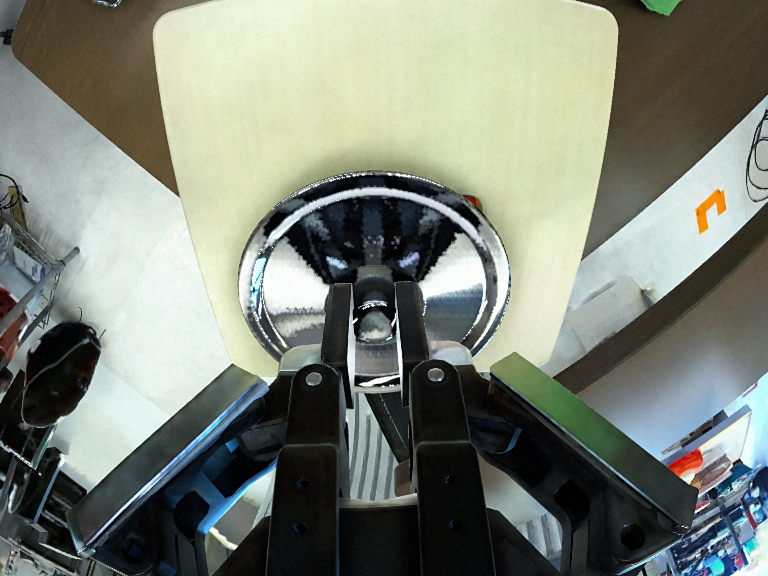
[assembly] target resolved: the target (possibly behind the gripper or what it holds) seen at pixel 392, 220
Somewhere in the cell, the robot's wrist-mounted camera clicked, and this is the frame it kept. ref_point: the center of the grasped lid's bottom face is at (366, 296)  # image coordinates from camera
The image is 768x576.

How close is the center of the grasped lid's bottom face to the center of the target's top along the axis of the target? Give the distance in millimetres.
4.4 mm

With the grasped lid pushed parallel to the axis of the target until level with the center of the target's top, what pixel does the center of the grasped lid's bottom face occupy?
(367, 288)

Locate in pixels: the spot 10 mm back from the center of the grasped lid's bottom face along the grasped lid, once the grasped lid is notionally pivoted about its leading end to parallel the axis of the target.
(366, 313)

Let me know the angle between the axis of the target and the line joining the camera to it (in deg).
25°

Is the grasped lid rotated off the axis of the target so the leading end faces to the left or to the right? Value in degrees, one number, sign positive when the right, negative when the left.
-1

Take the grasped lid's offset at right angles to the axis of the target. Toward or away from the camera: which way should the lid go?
Toward the camera

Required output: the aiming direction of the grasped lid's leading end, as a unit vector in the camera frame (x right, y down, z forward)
[-0.04, -0.59, 0.81]

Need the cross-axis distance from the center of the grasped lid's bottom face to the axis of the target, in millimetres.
28.6 mm
